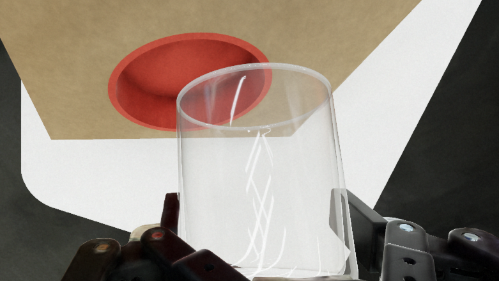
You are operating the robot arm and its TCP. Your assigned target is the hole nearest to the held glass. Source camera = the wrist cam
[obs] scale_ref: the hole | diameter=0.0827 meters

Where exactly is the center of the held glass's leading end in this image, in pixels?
(250, 101)
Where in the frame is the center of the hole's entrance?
(191, 93)
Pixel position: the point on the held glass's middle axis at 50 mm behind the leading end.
(257, 194)
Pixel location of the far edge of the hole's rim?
(202, 127)
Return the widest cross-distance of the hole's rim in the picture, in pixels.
150 px
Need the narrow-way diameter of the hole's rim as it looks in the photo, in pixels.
88 px
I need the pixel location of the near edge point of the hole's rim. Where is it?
(174, 41)
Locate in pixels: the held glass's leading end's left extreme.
(177, 107)
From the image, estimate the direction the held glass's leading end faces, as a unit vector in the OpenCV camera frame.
[-0.01, -0.94, 0.33]
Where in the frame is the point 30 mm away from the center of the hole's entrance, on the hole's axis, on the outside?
(196, 141)
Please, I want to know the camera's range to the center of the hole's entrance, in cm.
17.4 cm
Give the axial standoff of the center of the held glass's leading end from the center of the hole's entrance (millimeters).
9.9 mm
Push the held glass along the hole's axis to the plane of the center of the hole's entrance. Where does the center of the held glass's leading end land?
(247, 87)
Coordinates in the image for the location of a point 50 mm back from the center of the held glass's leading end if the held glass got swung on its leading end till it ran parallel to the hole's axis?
(270, 190)
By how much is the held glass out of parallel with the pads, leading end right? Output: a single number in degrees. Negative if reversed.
1
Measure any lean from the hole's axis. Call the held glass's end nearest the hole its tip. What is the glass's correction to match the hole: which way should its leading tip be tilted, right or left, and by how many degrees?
Left, 7 degrees
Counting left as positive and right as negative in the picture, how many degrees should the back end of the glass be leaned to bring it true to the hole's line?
-7°
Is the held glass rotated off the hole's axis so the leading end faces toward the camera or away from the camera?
Toward
